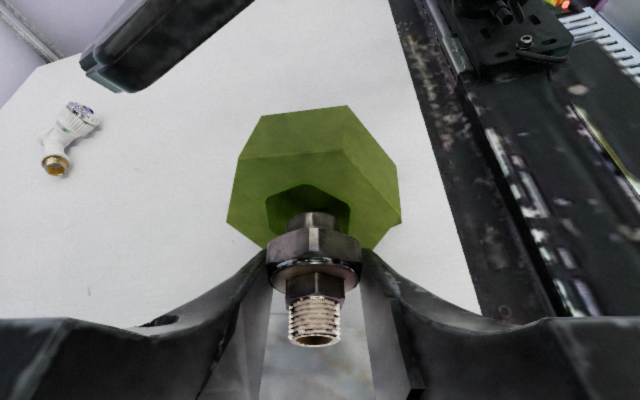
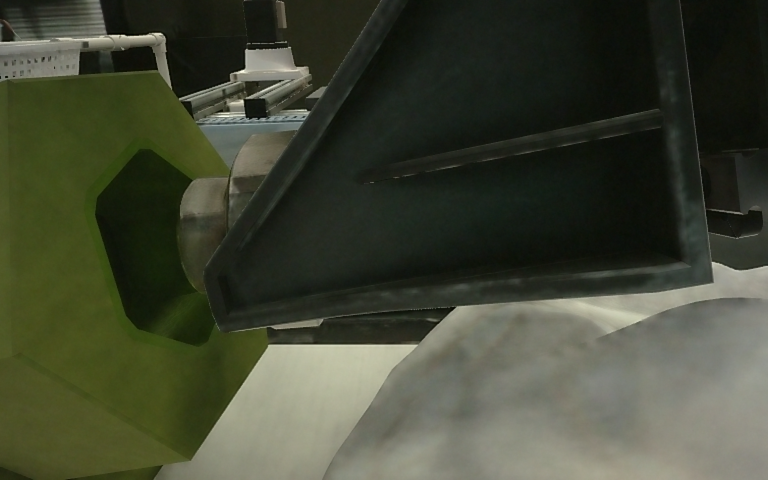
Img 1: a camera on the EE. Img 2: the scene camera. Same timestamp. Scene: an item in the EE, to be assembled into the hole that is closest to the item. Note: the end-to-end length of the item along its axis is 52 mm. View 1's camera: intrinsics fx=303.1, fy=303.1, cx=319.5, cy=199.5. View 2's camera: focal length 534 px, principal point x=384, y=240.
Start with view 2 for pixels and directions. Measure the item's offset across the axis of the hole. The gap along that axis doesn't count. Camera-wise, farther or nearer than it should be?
Farther
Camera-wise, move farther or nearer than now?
Nearer
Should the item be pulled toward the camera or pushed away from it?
pulled
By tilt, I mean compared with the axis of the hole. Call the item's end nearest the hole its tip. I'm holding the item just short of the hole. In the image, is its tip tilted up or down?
Up
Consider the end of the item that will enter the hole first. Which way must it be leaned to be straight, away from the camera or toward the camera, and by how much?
Away from the camera, 8°
